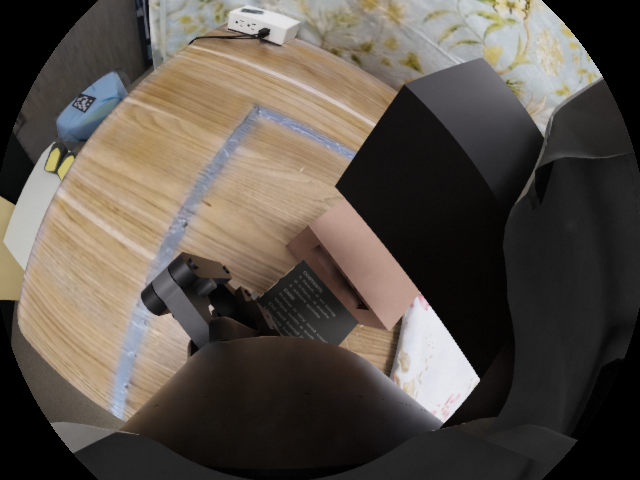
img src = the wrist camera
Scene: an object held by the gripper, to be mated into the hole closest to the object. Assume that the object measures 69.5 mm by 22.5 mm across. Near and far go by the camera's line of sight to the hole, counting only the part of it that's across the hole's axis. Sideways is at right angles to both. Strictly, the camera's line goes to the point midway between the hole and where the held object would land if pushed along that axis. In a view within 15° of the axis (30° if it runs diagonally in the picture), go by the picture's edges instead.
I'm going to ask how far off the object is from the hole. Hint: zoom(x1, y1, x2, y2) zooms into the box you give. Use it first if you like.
zoom(270, 200, 430, 360)
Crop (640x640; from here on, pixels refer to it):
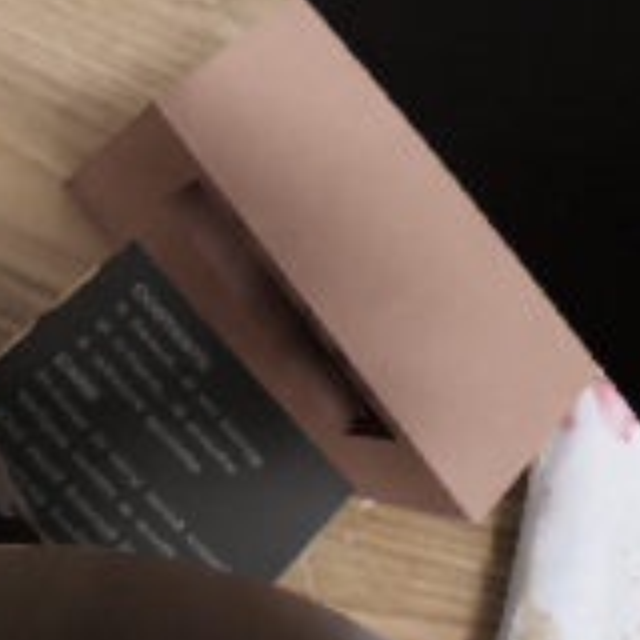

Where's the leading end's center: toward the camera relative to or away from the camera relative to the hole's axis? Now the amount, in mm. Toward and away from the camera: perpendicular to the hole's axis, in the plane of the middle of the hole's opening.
Hard to tell from this view: probably between 5.0 mm toward and 6.0 mm away. I'd look again from closer, or from another side.

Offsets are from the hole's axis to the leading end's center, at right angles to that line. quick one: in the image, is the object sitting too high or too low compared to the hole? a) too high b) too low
b

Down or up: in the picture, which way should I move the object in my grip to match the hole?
up

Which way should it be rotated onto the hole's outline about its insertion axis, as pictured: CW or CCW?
CW

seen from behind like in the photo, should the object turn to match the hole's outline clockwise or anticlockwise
clockwise

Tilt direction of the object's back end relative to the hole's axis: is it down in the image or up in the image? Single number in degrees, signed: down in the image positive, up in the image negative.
3

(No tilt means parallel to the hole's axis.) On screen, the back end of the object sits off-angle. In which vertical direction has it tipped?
Down

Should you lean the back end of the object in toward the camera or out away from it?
away

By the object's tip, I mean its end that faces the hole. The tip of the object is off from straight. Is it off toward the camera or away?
away
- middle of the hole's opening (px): (277, 318)
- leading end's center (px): (228, 374)
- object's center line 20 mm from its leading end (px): (162, 439)
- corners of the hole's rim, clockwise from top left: (160, 199), (197, 178), (397, 440), (342, 434)
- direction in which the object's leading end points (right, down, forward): [0.67, -0.58, 0.46]
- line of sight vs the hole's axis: 69 deg
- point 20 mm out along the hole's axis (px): (211, 378)

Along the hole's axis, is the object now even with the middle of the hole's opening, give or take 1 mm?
no
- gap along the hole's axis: 17.1 mm
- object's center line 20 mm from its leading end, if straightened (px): (158, 436)
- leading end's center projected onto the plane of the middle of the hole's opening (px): (284, 322)
